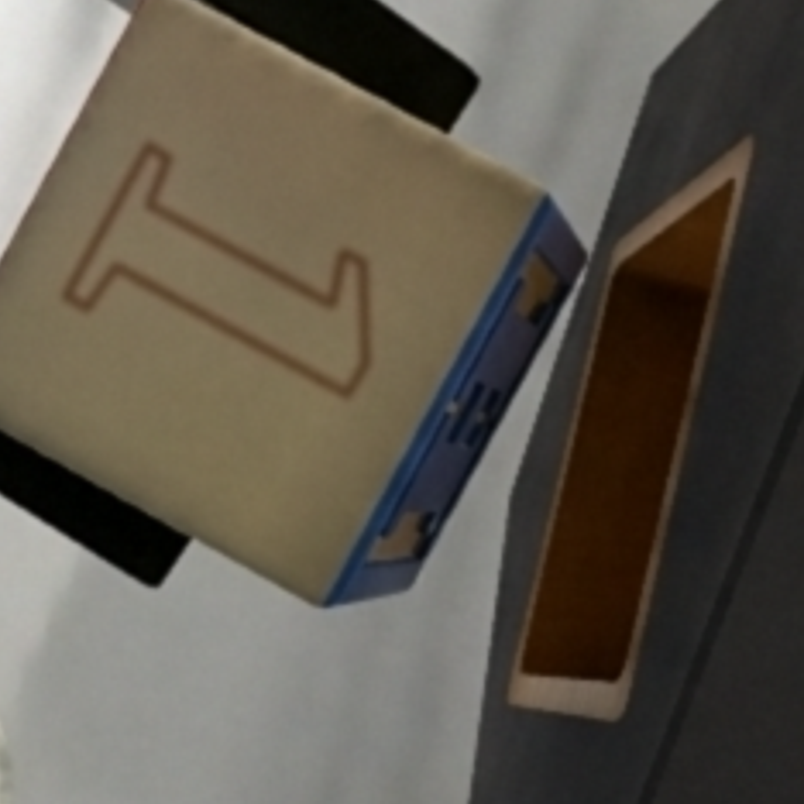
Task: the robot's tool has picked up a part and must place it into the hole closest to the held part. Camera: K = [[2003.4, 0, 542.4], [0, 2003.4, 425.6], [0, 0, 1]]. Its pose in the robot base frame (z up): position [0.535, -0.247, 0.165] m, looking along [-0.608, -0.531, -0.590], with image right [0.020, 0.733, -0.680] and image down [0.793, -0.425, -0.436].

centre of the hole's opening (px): (617, 447)
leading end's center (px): (474, 415)
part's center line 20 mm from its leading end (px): (230, 283)
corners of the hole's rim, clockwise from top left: (614, 267), (739, 167), (621, 682), (516, 678)
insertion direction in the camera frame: [0.95, 0.26, 0.17]
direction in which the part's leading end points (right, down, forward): [0.87, 0.47, -0.12]
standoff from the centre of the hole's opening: 10.5 mm
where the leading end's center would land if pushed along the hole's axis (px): (616, 454)
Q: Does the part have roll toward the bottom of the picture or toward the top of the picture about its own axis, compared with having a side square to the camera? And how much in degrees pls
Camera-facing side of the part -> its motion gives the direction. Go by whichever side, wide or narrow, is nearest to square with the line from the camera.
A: 1° down
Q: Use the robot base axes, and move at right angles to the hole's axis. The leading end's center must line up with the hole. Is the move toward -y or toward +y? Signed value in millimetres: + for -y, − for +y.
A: -0.2
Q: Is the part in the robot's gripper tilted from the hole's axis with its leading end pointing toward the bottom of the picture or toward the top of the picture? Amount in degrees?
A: 13° down
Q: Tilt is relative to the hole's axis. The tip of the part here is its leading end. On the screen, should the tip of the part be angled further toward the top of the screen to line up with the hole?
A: Yes
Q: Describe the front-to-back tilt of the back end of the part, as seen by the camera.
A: Leaning away from the camera
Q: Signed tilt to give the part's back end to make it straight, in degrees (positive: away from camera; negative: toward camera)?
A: -17°
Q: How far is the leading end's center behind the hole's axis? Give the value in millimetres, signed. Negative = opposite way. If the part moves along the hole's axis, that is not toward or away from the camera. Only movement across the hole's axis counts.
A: -0.1
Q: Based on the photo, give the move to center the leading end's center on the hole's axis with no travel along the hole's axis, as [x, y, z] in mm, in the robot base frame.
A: [-0.5, 0.2, 0.1]
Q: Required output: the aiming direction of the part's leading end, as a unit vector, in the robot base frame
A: [0.46, 0.50, -0.73]
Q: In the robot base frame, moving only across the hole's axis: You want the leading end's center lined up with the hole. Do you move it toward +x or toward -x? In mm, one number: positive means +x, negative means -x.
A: -0.5
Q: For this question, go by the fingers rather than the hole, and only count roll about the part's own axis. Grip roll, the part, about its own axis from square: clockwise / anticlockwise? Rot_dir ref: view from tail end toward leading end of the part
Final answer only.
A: clockwise
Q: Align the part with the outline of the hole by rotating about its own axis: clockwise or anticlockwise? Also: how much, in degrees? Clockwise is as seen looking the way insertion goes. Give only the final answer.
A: 10° anticlockwise
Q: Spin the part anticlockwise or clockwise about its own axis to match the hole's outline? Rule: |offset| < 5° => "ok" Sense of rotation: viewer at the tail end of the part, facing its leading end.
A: anticlockwise
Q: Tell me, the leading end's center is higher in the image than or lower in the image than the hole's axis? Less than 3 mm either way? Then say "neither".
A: neither
